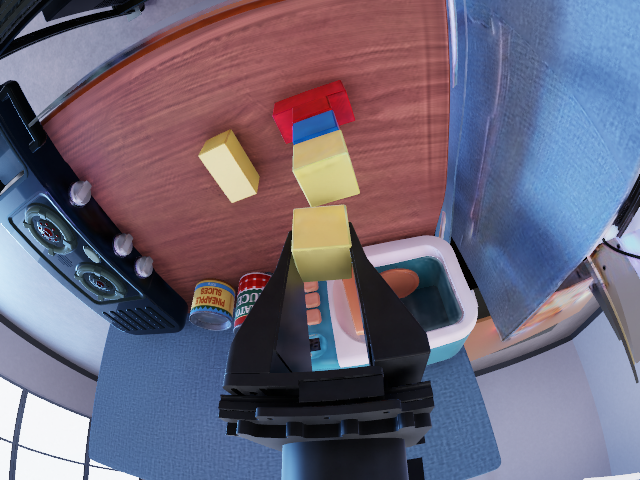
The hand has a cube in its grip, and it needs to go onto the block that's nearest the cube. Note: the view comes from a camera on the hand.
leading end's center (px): [321, 224]
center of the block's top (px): [328, 182]
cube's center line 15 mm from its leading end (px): [322, 244]
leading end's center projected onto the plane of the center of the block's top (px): [320, 214]
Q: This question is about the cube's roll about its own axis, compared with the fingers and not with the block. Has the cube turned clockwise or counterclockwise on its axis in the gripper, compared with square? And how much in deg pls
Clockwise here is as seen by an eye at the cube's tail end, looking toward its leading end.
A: 6° clockwise
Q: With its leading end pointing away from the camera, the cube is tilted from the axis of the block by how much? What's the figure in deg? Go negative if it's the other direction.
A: -2
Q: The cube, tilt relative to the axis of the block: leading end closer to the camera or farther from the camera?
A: closer
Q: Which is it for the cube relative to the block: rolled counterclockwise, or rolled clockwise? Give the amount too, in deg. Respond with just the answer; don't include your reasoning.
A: 14° clockwise
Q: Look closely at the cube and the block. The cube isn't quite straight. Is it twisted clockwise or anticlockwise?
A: clockwise
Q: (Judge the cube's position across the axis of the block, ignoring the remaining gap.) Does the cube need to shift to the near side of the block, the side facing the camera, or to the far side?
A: near
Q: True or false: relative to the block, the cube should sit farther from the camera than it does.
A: False
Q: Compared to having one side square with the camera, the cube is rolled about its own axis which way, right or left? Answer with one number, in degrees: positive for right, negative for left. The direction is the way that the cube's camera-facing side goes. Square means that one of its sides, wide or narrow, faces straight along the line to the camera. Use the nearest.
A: -3
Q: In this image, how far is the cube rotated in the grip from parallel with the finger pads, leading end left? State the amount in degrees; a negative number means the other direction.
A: 0
